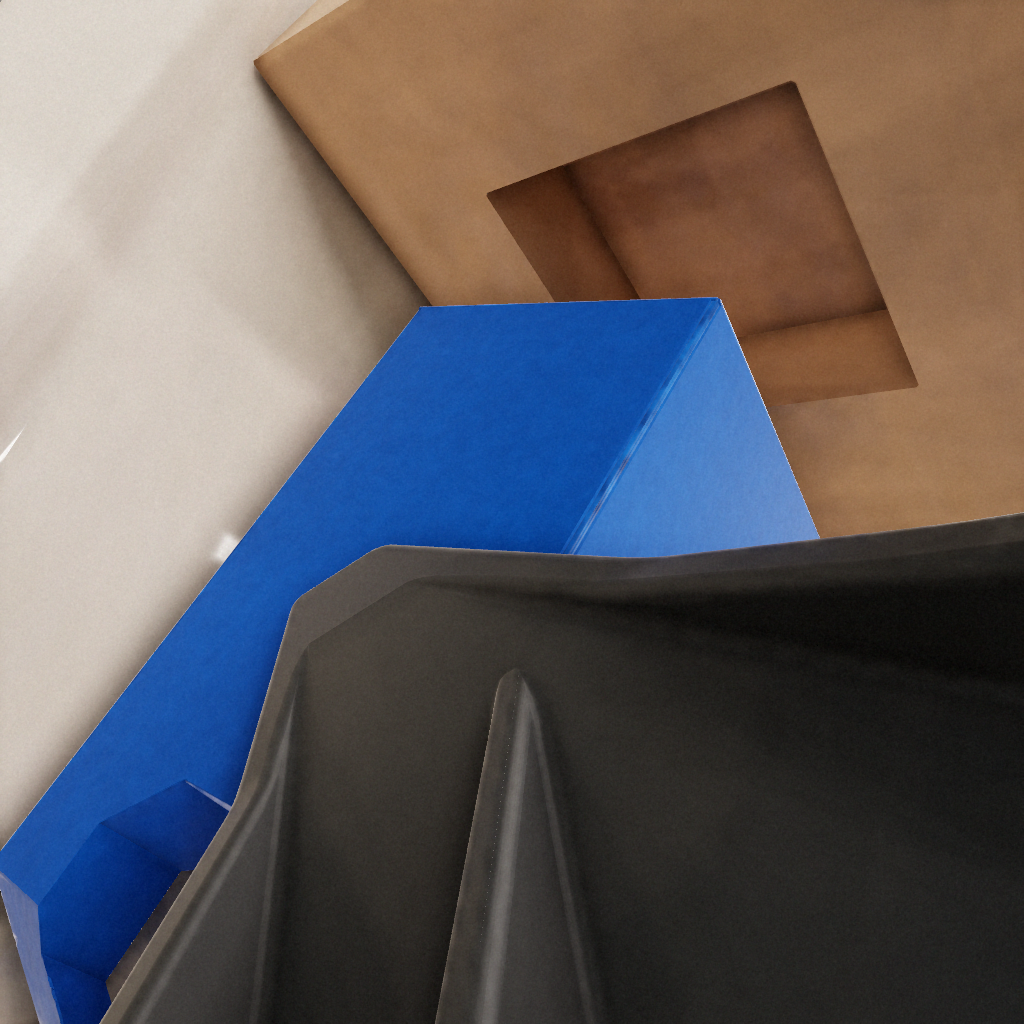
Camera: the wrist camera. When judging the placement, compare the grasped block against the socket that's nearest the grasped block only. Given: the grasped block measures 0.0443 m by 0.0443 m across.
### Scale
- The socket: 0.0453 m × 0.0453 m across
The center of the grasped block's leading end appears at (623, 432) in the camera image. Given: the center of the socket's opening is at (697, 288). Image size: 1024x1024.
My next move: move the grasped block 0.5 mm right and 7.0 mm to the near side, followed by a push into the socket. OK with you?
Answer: No. Swing the grasped block's back end 4.2° right and 6.1° to the near side, pivoting on its leading end. Roll it 6.4° counterclockwise, as seen from its back end. Then make that move, and push it straight in.

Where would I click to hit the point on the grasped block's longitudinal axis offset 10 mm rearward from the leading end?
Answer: (588, 491)

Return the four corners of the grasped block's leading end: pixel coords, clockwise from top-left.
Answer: (418, 305), (720, 295), (830, 560), (562, 518)

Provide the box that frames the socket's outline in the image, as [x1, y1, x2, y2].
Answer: [484, 79, 919, 424]

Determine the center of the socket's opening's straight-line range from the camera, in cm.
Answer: 13.6 cm

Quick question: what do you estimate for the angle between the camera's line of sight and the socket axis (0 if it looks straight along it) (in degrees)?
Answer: 42.6°

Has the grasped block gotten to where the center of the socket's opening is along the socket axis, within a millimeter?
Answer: No

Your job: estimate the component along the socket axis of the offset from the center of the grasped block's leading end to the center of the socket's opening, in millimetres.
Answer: 22.2 mm

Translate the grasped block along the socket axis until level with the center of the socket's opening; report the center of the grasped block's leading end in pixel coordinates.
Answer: (677, 320)

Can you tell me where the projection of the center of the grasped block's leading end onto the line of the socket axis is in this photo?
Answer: (642, 402)
